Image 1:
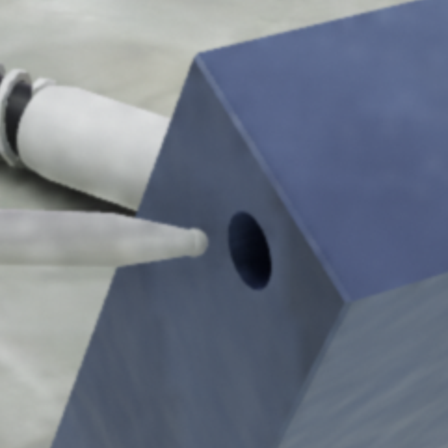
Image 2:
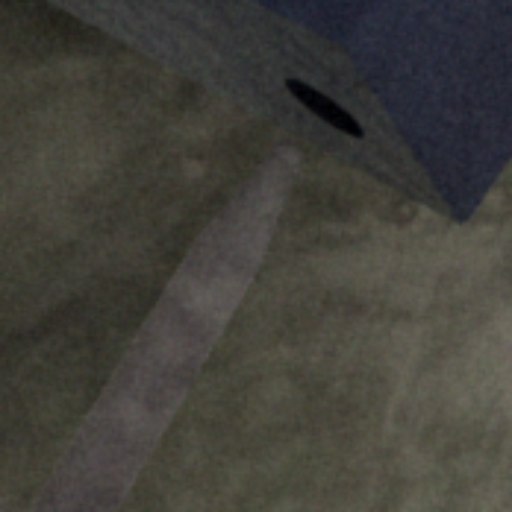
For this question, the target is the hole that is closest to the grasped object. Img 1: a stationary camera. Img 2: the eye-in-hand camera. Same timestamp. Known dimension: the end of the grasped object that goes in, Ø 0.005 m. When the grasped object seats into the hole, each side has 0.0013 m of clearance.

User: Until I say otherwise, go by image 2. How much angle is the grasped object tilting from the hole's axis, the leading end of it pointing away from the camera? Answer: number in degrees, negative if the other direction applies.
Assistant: 15
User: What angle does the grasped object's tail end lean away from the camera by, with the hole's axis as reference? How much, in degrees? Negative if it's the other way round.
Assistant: -15
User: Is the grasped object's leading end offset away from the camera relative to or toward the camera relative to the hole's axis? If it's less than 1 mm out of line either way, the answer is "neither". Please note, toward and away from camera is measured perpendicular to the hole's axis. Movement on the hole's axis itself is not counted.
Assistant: toward
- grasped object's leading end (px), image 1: (205, 242)
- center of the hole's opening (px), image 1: (249, 250)
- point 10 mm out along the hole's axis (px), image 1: (157, 277)
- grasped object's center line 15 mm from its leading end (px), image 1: (64, 239)
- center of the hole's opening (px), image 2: (324, 108)
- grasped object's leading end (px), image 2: (293, 144)
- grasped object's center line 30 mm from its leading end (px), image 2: (82, 495)
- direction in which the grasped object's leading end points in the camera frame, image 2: [0.41, -0.75, 0.52]
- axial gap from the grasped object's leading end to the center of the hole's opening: 4 mm
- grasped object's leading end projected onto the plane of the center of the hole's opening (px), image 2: (324, 102)
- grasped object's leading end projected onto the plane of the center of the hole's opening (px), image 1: (243, 232)
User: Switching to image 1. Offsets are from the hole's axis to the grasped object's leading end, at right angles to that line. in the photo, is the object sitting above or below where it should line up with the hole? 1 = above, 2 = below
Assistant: 1
